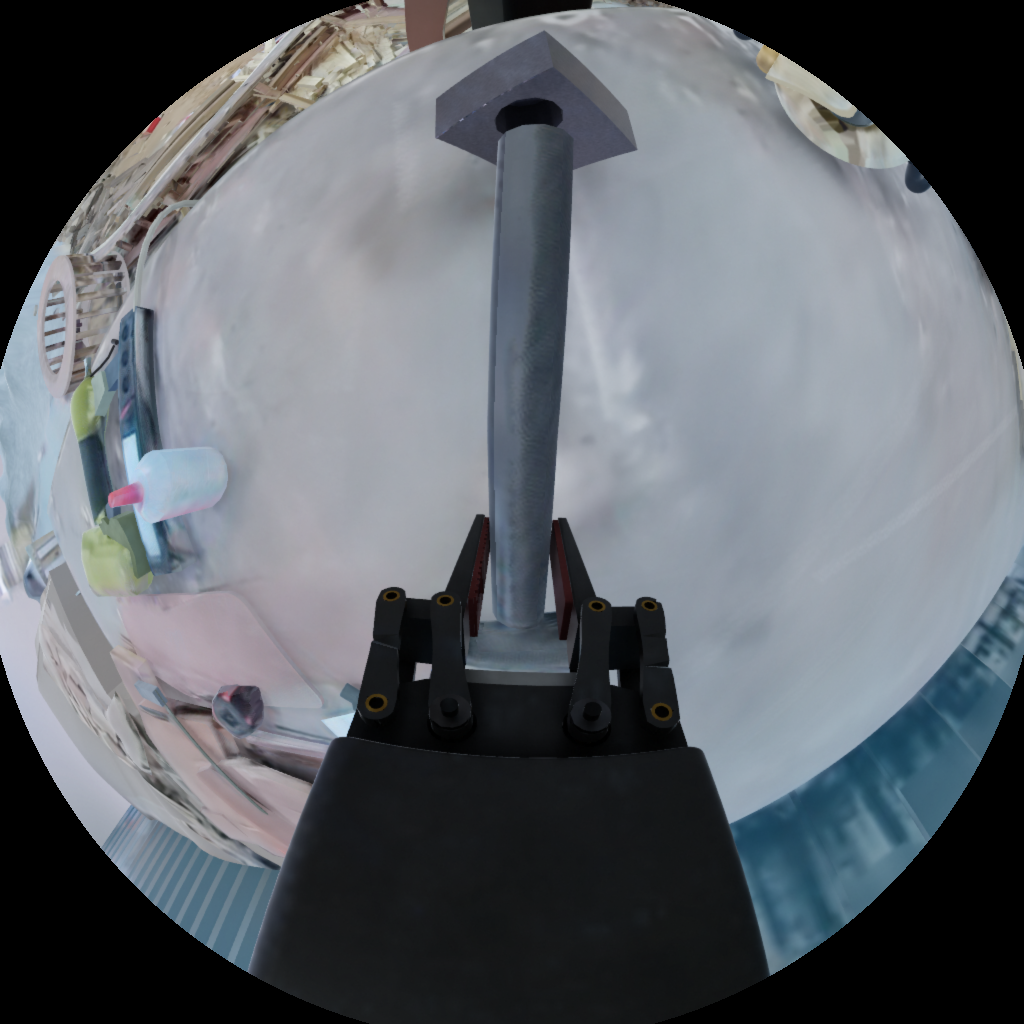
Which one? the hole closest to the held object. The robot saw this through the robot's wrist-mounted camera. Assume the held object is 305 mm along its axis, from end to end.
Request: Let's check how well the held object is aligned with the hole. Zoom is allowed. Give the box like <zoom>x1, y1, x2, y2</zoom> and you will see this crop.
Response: <zoom>350, 0, 760, 410</zoom>
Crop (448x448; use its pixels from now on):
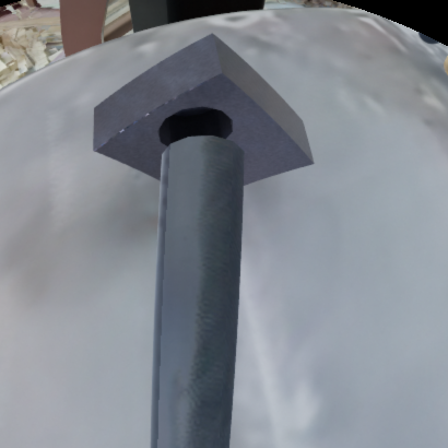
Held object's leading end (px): [202, 156]
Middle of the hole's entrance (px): [195, 130]
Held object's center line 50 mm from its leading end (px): [200, 246]
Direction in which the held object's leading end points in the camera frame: [0.03, -0.91, -0.41]
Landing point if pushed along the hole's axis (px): [196, 107]
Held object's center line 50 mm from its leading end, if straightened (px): [212, 241]

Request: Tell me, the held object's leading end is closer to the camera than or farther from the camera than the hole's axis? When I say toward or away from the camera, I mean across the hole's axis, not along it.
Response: Closer

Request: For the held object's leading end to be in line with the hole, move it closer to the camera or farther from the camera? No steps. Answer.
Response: Farther

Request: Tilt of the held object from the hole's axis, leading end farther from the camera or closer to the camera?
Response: Closer

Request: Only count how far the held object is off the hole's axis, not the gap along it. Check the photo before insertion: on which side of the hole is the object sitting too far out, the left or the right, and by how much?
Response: The right, 2 mm
